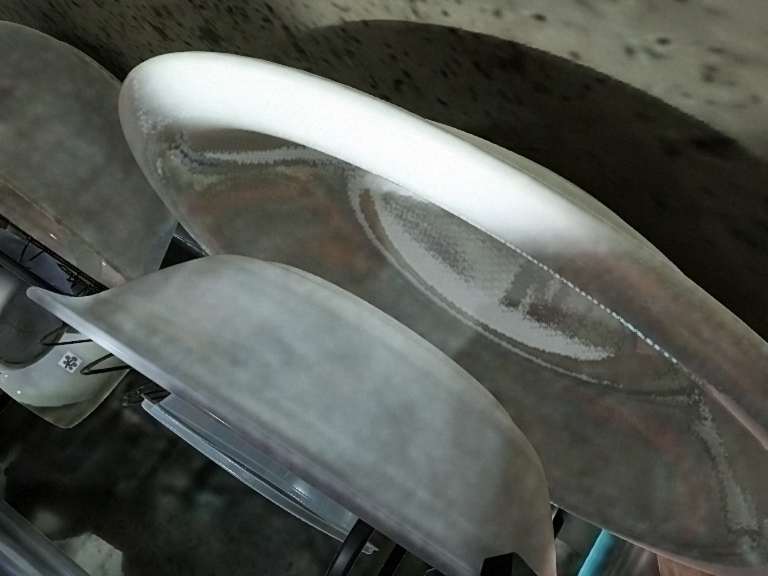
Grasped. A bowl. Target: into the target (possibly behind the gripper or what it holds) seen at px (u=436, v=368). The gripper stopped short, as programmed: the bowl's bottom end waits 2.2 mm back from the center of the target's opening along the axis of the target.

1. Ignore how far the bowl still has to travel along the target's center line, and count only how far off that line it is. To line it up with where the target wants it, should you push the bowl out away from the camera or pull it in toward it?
Pull in

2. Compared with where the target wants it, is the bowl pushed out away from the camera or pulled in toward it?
Pushed out

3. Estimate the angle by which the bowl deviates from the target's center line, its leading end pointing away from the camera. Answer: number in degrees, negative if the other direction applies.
0

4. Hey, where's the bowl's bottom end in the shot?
(381,353)

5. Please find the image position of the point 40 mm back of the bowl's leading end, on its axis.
(309,464)

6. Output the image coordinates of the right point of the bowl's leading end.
(514,439)

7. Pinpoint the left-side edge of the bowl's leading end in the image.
(253,270)

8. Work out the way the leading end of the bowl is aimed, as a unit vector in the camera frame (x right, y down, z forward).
[0.54, -0.80, 0.27]

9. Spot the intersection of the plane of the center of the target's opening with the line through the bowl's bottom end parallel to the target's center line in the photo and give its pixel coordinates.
(385,347)

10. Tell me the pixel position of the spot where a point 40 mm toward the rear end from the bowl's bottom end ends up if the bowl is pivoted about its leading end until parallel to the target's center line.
(307,463)

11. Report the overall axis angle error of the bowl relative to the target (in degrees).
1°
